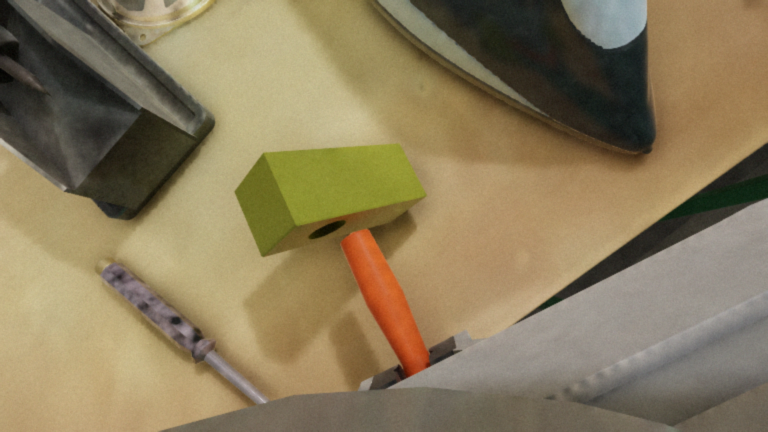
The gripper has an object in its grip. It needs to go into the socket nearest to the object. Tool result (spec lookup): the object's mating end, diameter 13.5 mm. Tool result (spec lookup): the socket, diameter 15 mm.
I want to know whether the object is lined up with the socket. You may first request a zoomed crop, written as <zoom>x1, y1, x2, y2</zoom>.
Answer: <zoom>270, 160, 450, 340</zoom>
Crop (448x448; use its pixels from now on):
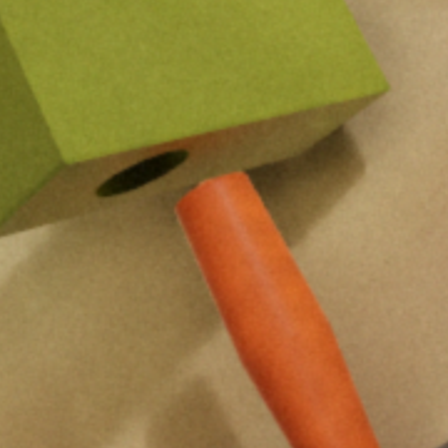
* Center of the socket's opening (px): (142,173)
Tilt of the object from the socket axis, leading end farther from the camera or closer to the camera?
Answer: Farther
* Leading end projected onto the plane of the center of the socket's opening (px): (191,153)
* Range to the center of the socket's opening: 15.4 cm
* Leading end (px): (204,180)
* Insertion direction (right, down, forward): [-0.44, -0.88, 0.20]
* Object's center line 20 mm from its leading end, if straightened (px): (262,302)
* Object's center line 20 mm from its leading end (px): (264,300)
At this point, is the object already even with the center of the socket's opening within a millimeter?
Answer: No
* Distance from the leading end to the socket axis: 8 mm
